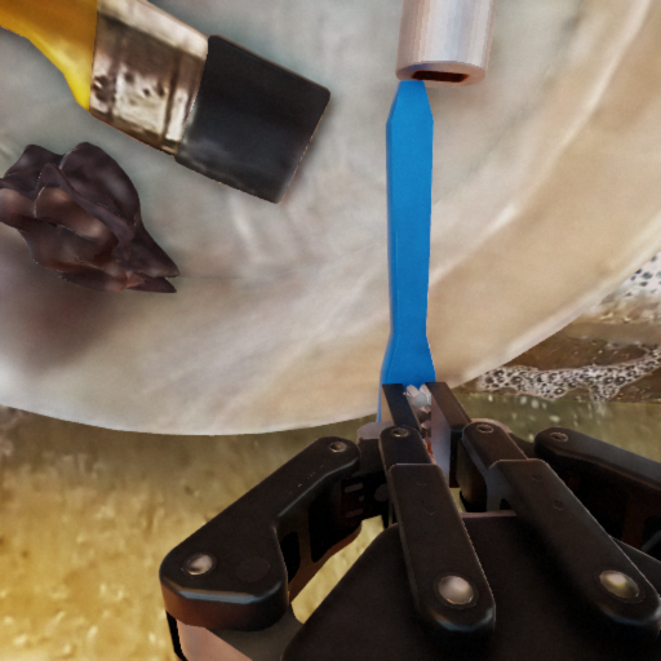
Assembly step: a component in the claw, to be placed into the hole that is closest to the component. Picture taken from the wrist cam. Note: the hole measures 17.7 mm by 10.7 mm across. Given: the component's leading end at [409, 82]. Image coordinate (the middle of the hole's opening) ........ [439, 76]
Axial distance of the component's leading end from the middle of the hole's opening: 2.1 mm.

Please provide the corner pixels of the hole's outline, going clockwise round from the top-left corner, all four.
[417, 69], [470, 74], [460, 82], [410, 78]

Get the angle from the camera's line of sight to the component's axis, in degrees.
73°

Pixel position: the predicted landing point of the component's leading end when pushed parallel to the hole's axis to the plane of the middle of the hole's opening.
[410, 76]

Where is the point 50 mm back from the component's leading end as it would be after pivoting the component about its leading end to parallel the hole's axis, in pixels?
[393, 230]

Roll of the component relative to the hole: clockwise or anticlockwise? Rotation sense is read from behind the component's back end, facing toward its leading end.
Clockwise

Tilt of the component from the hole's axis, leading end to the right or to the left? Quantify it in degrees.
Left, 7°

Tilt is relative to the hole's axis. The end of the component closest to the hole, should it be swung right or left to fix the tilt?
It should be swung right.

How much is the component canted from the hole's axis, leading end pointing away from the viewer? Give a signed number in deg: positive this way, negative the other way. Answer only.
3

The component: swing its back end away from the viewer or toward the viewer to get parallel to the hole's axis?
Away

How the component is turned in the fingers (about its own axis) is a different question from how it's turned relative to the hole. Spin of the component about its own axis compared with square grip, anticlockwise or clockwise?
Clockwise
